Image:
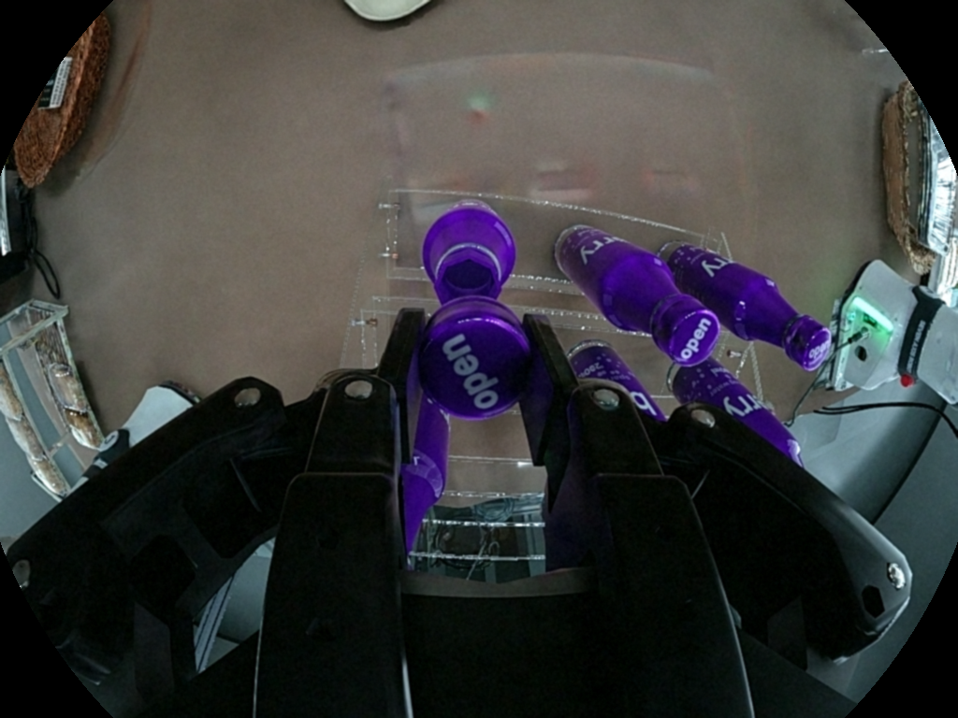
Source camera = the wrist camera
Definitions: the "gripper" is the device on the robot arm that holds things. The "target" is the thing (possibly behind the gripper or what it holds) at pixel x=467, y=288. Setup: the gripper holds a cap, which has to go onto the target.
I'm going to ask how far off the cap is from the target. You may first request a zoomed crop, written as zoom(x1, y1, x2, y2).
zoom(370, 230, 590, 450)
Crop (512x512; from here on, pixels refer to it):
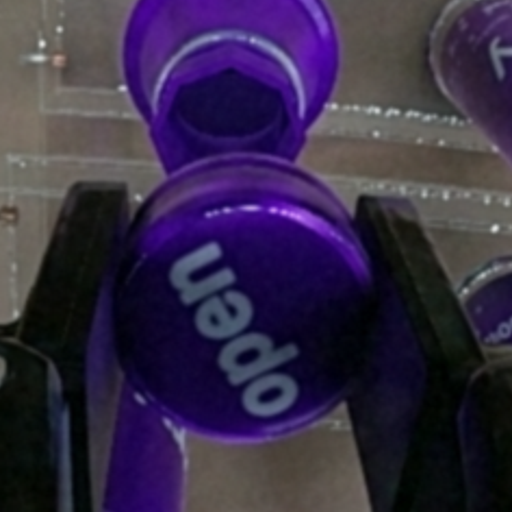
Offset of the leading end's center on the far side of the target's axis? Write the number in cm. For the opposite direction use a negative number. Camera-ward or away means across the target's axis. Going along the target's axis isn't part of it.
0.74
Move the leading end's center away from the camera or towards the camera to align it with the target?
towards
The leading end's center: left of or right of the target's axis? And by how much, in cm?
right, 0.19 cm
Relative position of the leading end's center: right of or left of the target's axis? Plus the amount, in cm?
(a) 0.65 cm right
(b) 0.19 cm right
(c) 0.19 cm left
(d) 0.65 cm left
b
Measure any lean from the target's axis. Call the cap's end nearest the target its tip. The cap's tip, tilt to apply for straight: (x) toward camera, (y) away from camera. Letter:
x
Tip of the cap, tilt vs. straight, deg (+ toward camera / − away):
-7.0°
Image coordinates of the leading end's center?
[241, 272]
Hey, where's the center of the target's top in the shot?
[228, 135]
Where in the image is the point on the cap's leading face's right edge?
[362, 272]
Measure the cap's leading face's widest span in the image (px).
242 px
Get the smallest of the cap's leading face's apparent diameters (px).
229 px
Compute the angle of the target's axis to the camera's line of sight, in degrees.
16.7°
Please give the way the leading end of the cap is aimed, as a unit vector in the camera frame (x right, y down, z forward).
[-0.04, -0.36, 0.93]
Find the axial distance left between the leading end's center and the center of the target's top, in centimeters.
3.22 cm
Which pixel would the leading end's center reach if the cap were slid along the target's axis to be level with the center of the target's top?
[240, 181]
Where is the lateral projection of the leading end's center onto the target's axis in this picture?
[226, 215]
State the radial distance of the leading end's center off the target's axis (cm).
0.77 cm
